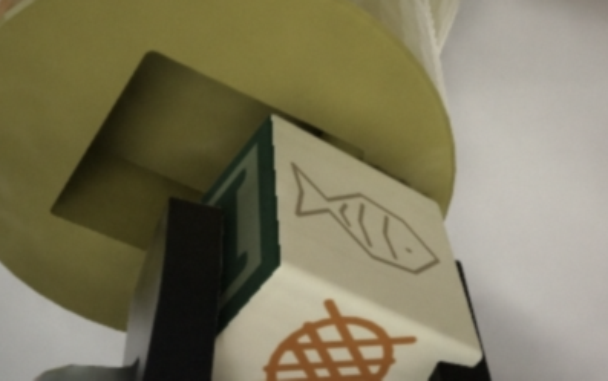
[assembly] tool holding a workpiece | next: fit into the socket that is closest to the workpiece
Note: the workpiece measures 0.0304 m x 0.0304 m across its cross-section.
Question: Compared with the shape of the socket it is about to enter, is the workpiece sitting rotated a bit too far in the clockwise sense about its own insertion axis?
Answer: Yes
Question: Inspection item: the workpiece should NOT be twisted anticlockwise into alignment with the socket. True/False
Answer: False
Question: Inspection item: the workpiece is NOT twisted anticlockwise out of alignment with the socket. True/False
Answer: True
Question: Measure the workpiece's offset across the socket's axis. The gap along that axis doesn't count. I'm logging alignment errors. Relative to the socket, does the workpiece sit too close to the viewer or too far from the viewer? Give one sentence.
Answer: It sits too far from the viewer.
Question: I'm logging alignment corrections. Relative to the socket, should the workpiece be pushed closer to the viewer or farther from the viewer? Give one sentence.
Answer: It should be pushed closer to the viewer.
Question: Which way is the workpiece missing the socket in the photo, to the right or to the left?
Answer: It's missing it to the right.
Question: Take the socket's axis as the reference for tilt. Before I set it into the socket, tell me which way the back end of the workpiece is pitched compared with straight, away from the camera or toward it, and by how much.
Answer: Toward the camera by 4°
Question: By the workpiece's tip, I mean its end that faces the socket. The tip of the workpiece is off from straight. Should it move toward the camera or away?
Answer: toward
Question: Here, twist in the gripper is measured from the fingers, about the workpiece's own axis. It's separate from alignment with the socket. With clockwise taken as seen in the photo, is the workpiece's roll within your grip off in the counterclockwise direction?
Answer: No
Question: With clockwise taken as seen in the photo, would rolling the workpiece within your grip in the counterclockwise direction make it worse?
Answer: No
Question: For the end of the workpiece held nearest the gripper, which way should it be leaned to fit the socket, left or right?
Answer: left
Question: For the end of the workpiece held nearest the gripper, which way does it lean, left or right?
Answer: right
